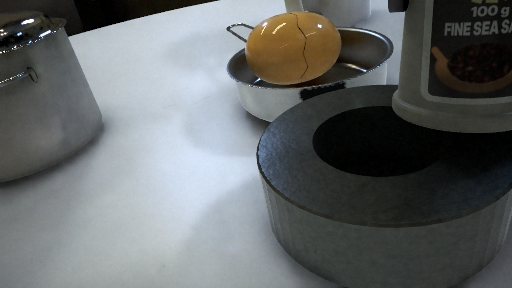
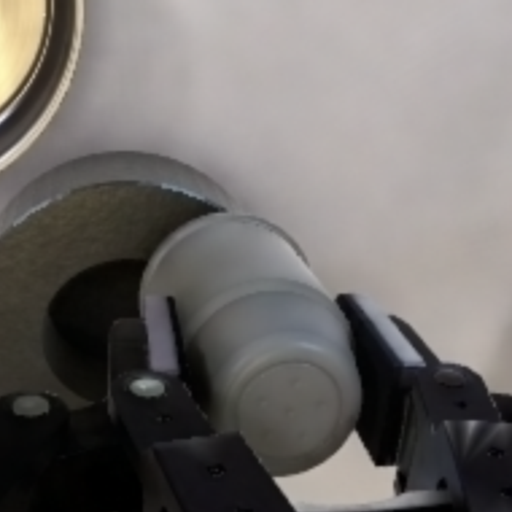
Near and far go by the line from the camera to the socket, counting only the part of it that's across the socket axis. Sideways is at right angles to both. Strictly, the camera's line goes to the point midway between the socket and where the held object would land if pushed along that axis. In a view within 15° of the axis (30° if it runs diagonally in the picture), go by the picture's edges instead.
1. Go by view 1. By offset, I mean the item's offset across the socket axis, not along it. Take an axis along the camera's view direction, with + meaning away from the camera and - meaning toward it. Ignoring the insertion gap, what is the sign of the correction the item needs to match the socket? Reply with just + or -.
-
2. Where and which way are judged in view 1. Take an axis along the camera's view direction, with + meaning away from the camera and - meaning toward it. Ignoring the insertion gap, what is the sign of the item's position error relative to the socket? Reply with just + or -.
+
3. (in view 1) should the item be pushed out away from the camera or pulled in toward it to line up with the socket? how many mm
pulled in toward the camera, 12 mm
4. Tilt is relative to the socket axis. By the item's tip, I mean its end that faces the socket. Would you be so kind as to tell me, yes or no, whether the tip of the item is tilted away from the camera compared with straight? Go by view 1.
No
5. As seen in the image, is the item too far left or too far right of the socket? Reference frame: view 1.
Too far right
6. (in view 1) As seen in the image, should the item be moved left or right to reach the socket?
Left
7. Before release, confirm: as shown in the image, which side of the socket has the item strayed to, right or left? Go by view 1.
Right
